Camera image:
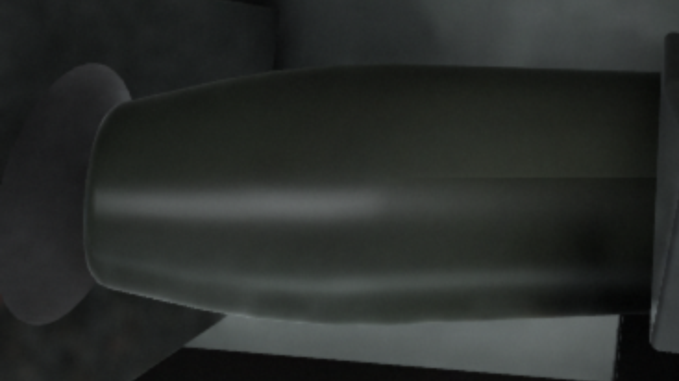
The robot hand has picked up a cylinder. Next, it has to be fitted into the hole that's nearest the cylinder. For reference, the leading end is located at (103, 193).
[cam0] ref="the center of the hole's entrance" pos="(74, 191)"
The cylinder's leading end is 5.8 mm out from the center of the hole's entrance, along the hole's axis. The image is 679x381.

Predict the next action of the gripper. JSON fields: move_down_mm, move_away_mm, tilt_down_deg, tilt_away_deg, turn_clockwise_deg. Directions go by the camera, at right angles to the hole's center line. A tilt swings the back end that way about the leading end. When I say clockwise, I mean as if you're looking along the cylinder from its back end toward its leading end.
{"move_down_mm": 0.1, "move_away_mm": 4.3, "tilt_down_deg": 7, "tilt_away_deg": -12, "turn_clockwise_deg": 0}
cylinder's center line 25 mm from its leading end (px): (300, 192)
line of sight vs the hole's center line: 65°
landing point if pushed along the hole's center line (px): (58, 189)
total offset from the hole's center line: 4.3 mm
